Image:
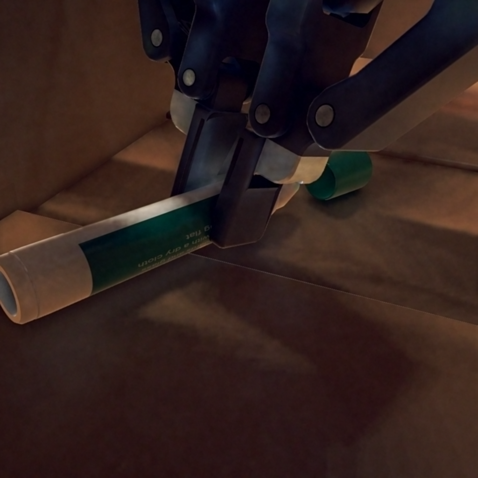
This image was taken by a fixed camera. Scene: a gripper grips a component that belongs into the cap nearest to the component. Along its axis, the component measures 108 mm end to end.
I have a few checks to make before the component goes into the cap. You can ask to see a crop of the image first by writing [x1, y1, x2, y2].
[270, 120, 370, 220]
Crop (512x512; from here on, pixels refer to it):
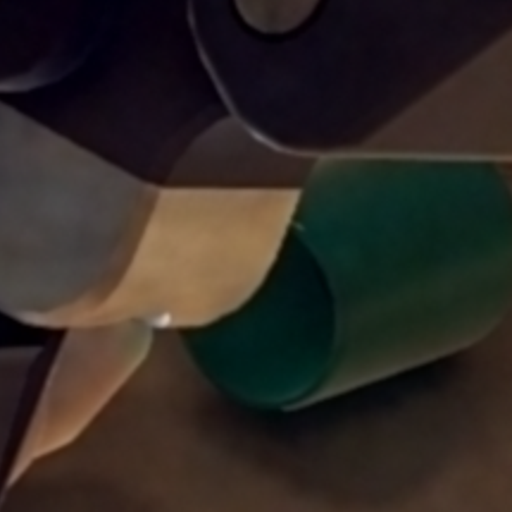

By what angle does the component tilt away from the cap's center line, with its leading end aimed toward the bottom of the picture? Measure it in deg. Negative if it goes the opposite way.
1

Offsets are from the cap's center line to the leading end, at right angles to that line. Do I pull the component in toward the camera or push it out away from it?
Pull it in toward the camera, 3 mm.

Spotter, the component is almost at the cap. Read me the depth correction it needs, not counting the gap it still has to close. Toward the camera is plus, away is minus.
+3 mm
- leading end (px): (109, 318)
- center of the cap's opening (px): (254, 308)
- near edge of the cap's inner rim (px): (327, 278)
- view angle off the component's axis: 42°
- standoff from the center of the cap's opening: 11 mm
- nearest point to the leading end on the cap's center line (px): (160, 349)
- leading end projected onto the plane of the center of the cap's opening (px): (203, 279)
